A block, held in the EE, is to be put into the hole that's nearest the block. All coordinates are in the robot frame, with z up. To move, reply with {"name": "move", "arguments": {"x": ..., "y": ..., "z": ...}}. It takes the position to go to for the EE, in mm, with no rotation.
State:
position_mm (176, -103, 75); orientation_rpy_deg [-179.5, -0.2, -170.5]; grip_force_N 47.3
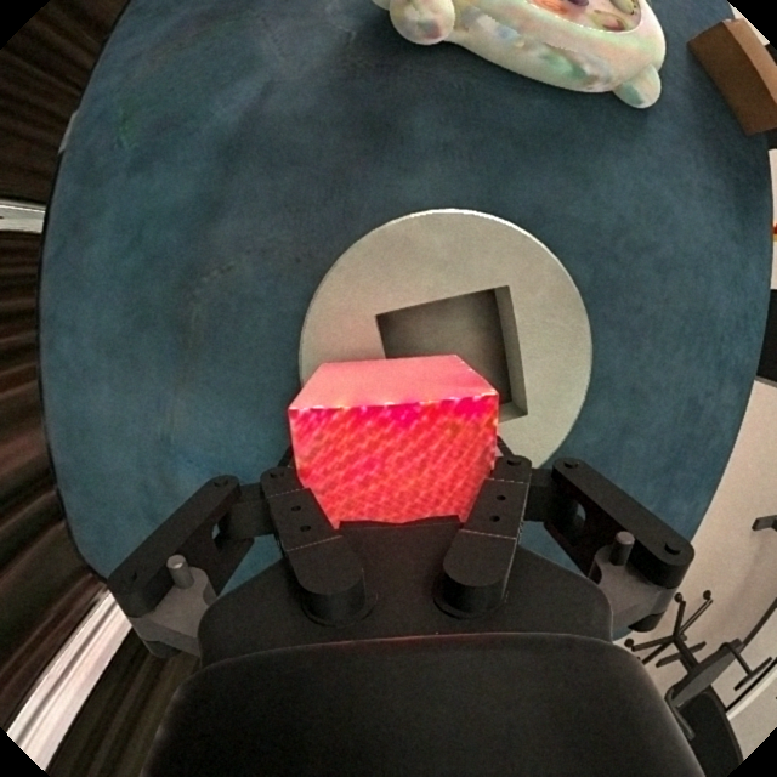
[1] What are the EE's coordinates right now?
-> (176, -103, 75)

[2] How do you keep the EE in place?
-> {"name": "move", "arguments": {"x": 176, "y": -103, "z": 75}}

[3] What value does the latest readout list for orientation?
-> [-179.5, -0.2, -170.5]
